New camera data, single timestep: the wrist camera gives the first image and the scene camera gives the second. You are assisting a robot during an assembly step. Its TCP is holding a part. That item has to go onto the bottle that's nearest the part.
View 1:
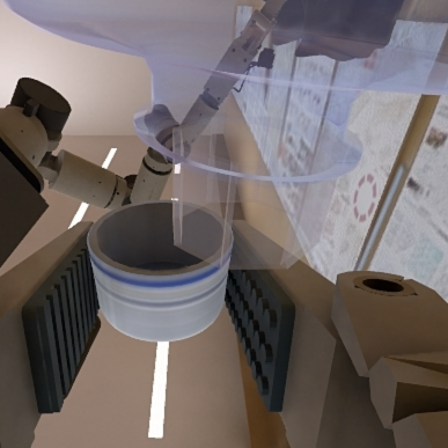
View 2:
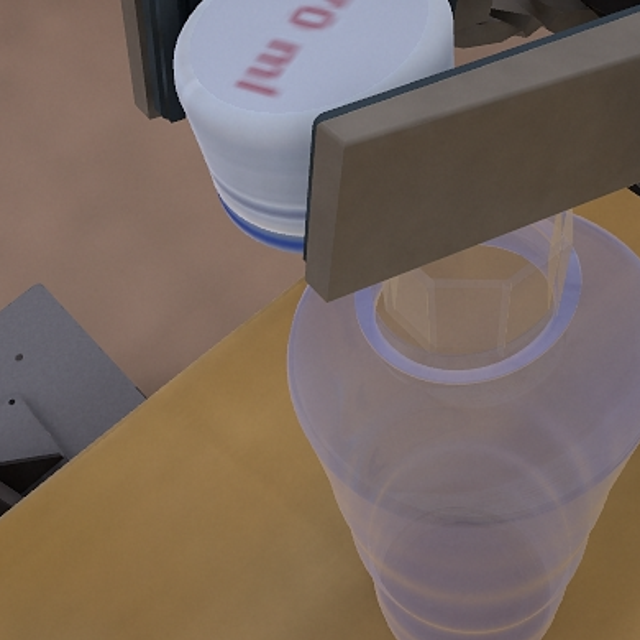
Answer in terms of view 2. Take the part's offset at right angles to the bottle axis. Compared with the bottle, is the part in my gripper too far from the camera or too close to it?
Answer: It's too far from the camera.

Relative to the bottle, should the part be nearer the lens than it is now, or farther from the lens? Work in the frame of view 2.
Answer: Nearer

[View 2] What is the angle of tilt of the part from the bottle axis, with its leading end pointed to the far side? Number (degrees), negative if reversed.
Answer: 1

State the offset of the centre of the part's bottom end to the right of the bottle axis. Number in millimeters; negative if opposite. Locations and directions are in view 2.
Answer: -18.6

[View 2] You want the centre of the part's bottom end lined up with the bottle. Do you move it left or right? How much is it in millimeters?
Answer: Right, 18.6 mm

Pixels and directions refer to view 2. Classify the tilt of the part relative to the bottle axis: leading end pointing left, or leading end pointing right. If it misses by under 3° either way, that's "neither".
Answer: neither
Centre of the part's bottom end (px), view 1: (160, 231)
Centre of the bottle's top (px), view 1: (241, 229)
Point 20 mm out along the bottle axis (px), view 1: (230, 305)
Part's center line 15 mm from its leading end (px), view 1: (161, 281)
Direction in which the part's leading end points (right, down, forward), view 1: [-0.02, -0.78, -0.63]
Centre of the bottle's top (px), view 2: (474, 211)
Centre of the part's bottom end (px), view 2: (334, 158)
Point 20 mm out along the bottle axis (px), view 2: (477, 93)
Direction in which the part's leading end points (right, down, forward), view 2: [0.19, 0.45, 0.87]
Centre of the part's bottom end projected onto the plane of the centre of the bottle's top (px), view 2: (340, 193)
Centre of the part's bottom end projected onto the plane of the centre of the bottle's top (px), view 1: (159, 204)
